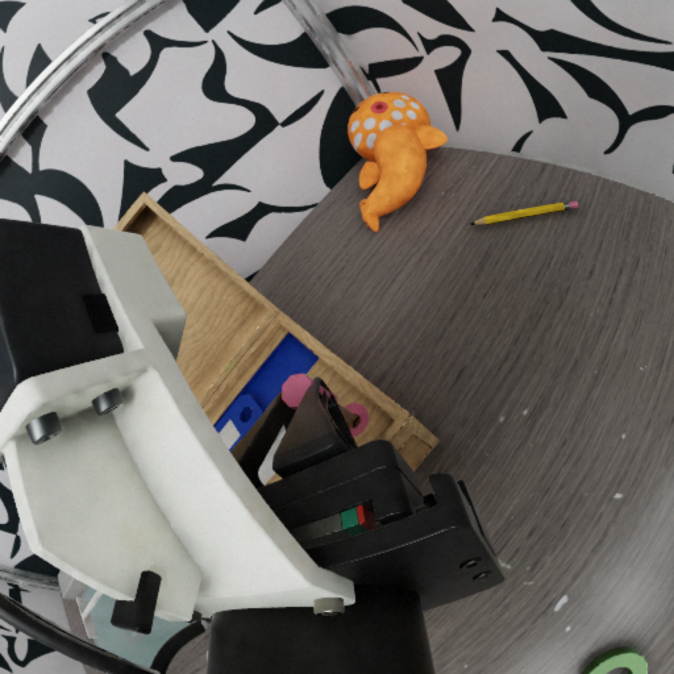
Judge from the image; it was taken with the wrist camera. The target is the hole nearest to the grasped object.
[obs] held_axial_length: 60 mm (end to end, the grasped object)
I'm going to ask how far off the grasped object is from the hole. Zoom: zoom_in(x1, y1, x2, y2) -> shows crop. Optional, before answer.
zoom_in(260, 350, 400, 490)
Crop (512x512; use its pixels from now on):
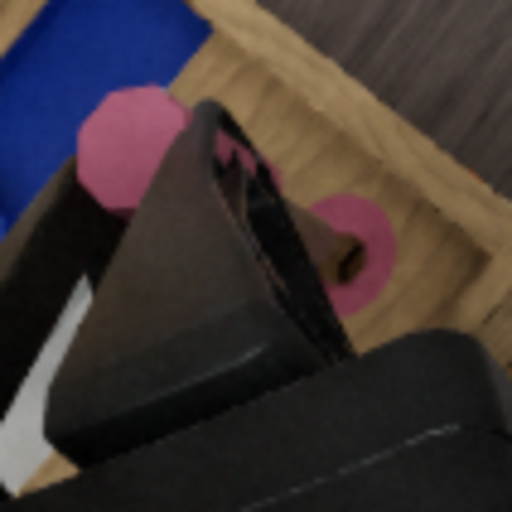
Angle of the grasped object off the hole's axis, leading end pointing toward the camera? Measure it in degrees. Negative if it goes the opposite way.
-6
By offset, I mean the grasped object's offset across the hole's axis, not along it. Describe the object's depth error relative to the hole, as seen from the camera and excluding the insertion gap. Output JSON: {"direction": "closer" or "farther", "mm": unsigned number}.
{"direction": "closer", "mm": 3}
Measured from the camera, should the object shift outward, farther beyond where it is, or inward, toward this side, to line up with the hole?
Outward
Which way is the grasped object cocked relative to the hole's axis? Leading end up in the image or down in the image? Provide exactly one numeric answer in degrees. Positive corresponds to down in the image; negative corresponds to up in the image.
-1
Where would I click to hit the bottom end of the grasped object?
[320, 245]
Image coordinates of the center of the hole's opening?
[336, 255]
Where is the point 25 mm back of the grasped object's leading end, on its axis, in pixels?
[255, 211]
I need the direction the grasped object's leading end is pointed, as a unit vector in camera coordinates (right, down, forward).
[0.40, 0.40, 0.82]
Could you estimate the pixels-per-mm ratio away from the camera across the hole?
5.1
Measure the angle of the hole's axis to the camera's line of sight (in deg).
30 degrees
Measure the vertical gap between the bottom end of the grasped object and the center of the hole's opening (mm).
11 mm
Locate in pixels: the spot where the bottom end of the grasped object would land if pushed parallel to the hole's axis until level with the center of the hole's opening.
[349, 261]
